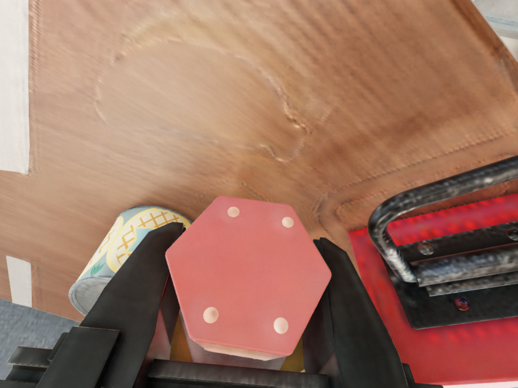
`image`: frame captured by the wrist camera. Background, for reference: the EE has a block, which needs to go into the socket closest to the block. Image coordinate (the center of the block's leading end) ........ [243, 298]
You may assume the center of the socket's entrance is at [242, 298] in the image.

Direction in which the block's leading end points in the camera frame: [-0.09, 0.55, 0.83]

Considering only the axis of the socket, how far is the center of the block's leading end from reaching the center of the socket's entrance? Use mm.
Hard to tell from nearly end-on: probably 0 to 8 mm. A side view would settle it.
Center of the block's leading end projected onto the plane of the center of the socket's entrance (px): [242, 300]
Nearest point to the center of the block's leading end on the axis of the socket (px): [243, 297]
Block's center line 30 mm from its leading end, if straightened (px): [249, 269]

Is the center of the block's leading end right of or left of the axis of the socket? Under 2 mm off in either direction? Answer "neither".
neither

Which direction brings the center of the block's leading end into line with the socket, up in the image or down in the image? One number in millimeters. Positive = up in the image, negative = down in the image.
0

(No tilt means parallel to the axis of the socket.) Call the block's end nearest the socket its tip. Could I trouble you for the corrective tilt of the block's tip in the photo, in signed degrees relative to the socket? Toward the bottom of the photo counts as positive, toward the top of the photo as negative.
+3°
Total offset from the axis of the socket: 0 mm
